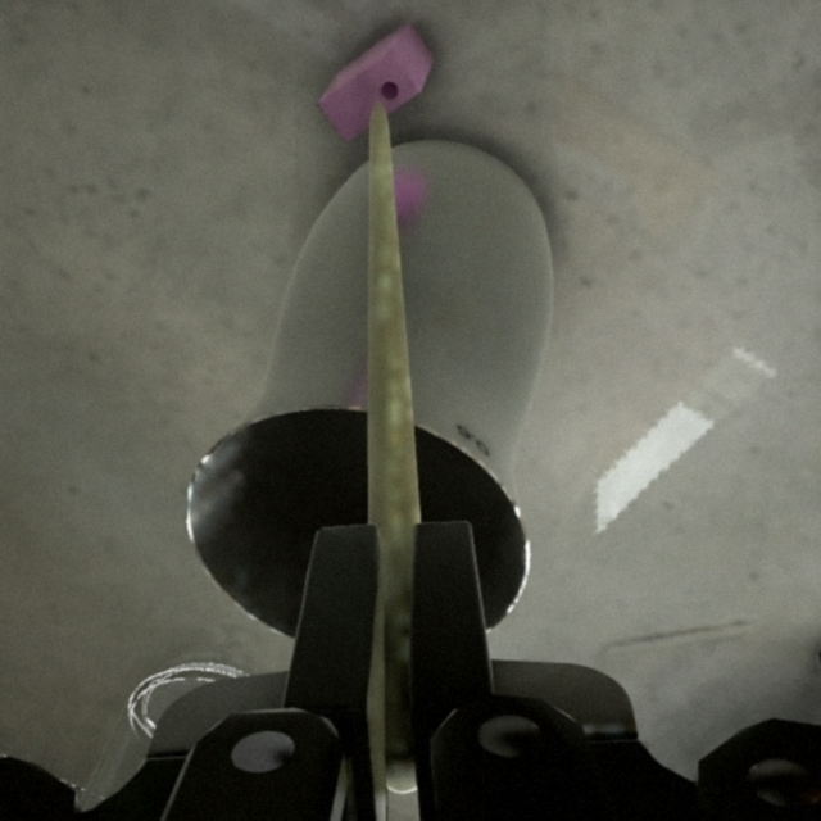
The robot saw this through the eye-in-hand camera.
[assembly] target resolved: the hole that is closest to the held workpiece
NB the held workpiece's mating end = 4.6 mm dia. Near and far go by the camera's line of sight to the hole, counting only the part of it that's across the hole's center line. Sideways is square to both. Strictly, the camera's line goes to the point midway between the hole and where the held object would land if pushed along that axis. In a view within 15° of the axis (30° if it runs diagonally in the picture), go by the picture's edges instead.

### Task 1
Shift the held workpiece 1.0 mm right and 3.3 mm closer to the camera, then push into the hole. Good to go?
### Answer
No. Swing the held workpiece's back end 9° left and 6° farther from the camera, pivoting on its leading end. Then make that move, and slide it straight in.
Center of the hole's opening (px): (389, 90)
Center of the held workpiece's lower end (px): (378, 105)
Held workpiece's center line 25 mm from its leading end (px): (379, 133)
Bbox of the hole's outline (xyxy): [380, 81, 398, 99]
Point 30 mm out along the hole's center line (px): (371, 125)
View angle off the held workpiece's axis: 17°
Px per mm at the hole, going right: 3.4
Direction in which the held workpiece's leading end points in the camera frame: [-0.04, -0.57, 0.82]
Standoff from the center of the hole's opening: 6.1 mm
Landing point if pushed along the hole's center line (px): (381, 98)
